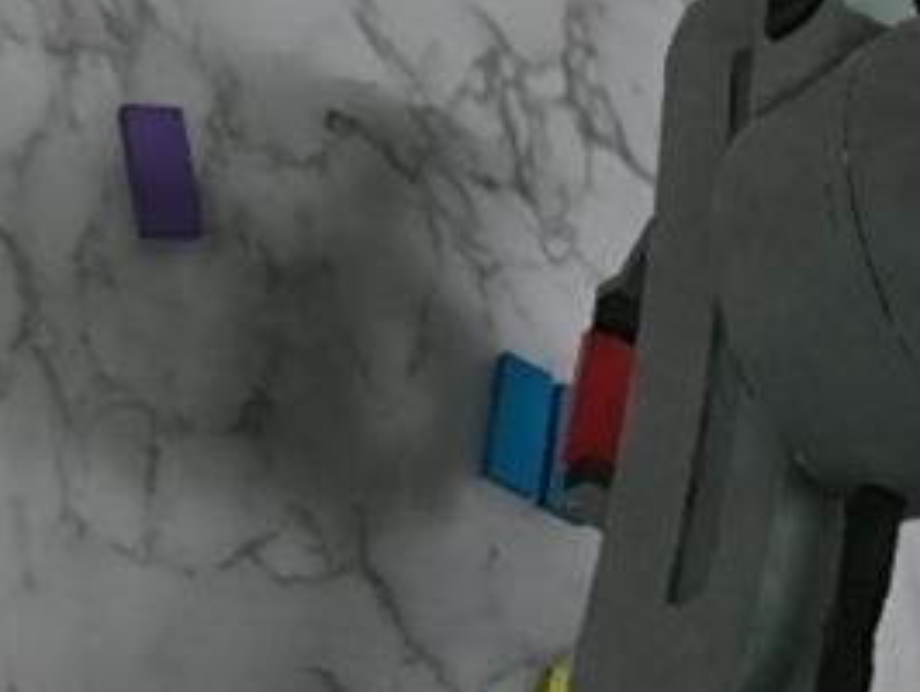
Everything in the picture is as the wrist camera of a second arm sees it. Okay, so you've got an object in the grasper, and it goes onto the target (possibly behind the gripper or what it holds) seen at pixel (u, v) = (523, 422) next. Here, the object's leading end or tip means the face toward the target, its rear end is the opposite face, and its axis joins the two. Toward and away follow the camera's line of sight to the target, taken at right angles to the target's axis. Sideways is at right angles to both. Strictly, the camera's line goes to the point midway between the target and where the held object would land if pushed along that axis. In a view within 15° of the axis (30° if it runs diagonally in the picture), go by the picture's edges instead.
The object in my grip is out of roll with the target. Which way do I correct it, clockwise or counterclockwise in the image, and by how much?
Counterclockwise, by 3°.
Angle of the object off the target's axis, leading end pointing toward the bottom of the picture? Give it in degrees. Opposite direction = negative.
5
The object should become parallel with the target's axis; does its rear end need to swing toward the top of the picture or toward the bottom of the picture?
down
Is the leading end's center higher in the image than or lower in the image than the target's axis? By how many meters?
lower, 0.0041 m
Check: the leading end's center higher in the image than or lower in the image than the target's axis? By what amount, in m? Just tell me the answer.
lower, 0.0041 m
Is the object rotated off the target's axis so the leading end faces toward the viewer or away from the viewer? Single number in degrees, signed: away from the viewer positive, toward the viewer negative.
14
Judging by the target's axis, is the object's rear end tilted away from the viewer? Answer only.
no
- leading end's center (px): (596, 410)
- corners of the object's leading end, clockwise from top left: (581, 332), (637, 357), (609, 490), (553, 465)
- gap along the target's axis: 0.0370 m
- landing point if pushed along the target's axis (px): (527, 435)
